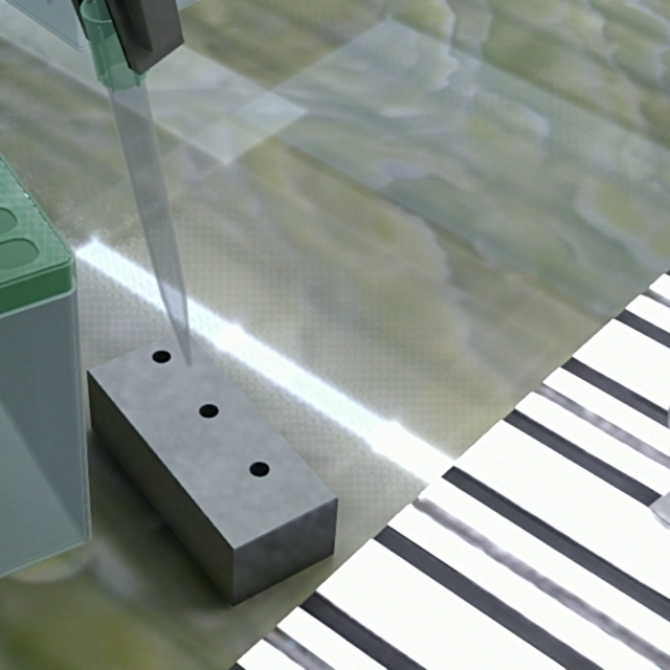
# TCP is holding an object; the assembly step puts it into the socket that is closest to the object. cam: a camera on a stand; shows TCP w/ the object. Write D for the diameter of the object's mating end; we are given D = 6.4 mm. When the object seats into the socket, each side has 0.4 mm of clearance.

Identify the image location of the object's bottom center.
[189, 365]

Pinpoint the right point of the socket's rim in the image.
[218, 410]

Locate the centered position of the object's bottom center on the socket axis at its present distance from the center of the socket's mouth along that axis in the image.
[208, 358]

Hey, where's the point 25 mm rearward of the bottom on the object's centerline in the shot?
[178, 317]

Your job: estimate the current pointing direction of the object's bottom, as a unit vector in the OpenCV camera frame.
[0.08, 0.66, 0.75]

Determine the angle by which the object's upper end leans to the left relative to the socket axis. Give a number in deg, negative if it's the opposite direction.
8

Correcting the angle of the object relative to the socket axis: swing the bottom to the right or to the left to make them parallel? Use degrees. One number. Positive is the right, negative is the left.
-8

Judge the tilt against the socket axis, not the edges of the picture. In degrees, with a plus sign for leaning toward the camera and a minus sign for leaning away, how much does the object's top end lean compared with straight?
+5°

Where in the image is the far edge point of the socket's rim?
[208, 403]

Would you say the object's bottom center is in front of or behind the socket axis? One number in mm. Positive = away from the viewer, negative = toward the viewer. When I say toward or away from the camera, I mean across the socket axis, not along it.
-3.3

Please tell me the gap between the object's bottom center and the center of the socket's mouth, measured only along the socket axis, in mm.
25.9

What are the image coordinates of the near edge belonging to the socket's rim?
[209, 418]

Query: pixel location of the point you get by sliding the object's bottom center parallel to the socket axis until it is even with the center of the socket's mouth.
[190, 418]

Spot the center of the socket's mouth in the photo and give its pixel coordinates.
[208, 411]

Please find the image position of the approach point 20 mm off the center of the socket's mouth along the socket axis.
[208, 371]

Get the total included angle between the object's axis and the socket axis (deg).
9
